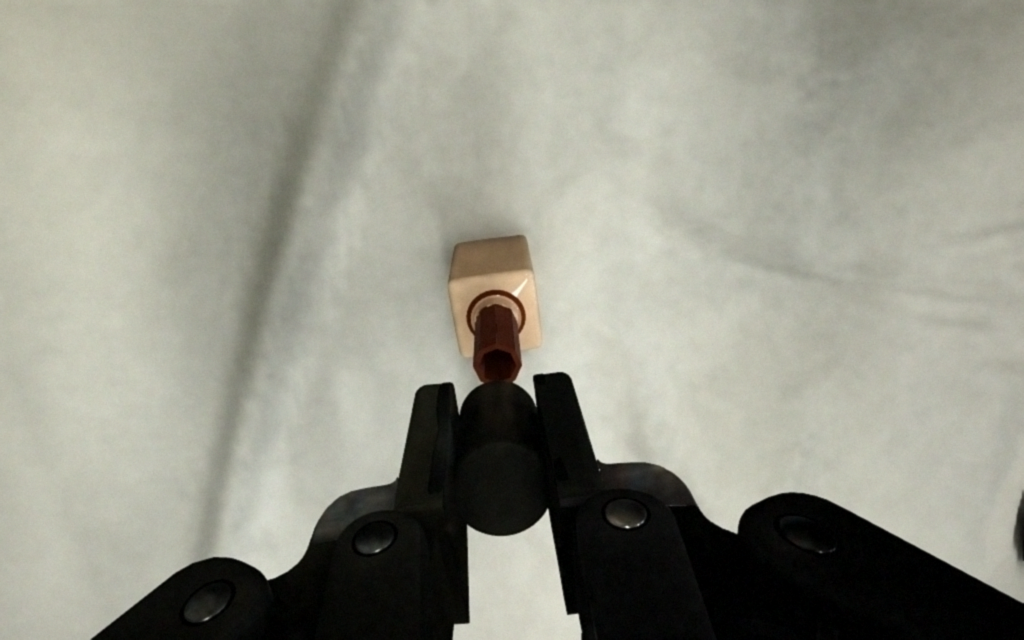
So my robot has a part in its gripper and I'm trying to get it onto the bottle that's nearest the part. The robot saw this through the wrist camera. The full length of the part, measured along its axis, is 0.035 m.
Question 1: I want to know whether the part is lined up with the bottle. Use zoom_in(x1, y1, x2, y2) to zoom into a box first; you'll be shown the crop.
zoom_in(260, 230, 620, 590)
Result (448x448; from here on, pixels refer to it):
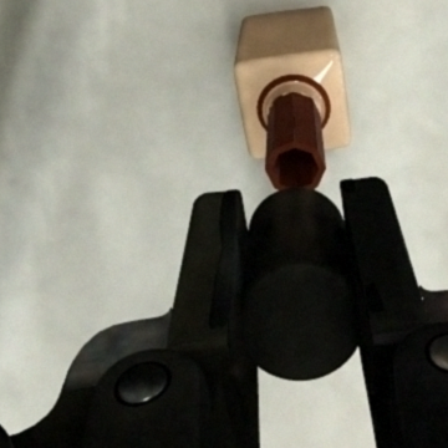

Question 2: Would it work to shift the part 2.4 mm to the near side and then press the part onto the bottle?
Not yet. That move goes the wrong way. Tilt the part's tail end 13° to the far side, pivoting on its leading end. Shift the part 2.4 mm to the far side. Then guide it straight on.
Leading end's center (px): (296, 233)
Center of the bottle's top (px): (295, 168)
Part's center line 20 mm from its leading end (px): (298, 278)
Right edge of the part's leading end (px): (345, 231)
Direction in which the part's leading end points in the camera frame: [-0.03, -0.18, 0.98]
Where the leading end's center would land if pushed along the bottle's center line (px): (294, 158)
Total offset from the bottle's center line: 2.4 mm
